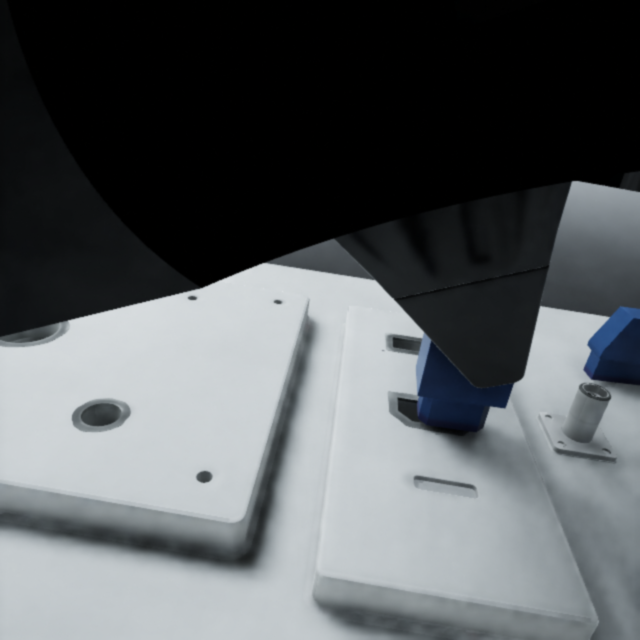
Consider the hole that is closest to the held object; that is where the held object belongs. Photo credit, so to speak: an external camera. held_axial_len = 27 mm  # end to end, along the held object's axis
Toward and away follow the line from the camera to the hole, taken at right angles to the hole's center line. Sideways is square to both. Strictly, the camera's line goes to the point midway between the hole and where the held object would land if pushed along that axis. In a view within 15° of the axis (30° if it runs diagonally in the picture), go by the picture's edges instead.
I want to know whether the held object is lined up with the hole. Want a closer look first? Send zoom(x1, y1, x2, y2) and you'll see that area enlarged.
zoom(380, 320, 560, 500)
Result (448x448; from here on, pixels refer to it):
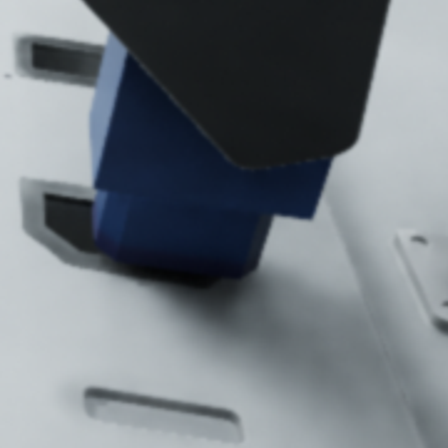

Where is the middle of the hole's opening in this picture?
(129, 232)

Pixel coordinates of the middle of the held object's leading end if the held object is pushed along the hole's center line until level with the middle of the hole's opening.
(170, 256)

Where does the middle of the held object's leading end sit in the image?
(173, 245)

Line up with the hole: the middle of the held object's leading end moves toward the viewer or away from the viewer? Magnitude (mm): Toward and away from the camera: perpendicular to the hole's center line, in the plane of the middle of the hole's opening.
away, 2.1 mm

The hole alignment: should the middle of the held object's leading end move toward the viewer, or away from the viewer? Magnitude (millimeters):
away, 2.1 mm

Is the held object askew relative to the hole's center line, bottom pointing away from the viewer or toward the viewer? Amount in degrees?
away, 4 degrees

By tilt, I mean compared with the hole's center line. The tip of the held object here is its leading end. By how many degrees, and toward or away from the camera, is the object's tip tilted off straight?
4 degrees, away from the camera.
